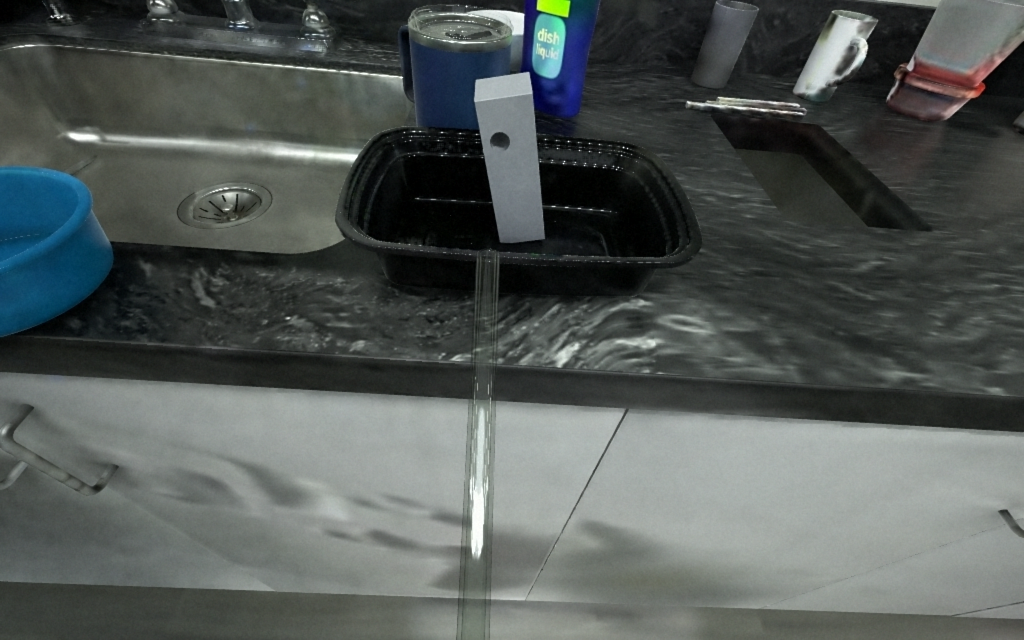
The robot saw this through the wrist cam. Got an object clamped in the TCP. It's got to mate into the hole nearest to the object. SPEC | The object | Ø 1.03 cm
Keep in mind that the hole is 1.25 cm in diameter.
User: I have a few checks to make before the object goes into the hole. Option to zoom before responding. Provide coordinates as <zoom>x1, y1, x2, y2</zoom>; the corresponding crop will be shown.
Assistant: <zoom>350, 10, 650, 310</zoom>
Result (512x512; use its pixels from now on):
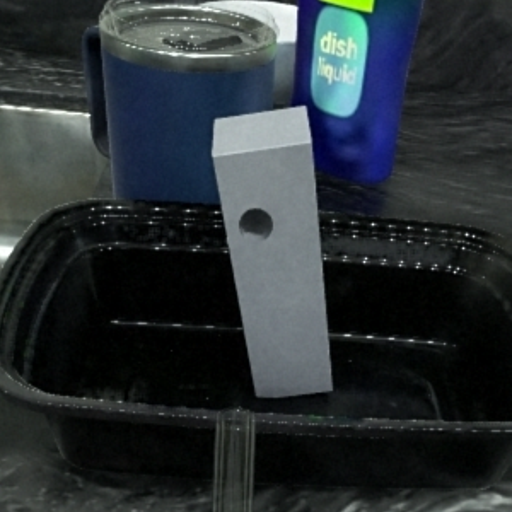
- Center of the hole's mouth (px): (255, 225)
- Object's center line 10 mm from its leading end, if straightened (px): (235, 442)
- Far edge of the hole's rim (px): (255, 242)
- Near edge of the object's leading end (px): (235, 406)
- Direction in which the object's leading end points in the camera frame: [0.01, -0.92, 0.39]
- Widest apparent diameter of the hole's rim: 34 px
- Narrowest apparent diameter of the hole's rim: 33 px
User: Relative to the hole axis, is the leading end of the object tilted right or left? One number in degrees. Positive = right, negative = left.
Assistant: 2
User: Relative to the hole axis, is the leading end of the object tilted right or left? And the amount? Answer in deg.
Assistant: 2 degrees right
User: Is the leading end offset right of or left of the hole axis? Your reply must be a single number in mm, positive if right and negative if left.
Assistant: -6.5
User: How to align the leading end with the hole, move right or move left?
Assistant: Right
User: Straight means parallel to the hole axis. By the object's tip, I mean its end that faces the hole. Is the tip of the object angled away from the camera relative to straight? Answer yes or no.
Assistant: no
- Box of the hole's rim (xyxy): [238, 208, 273, 242]
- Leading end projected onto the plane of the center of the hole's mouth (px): (238, 218)
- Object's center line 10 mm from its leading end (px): (234, 451)
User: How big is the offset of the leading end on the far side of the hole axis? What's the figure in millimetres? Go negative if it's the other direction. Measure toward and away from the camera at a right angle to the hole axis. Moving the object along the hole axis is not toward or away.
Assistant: -2.5
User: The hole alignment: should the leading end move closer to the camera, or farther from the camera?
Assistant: Farther
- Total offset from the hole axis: 6.9 mm
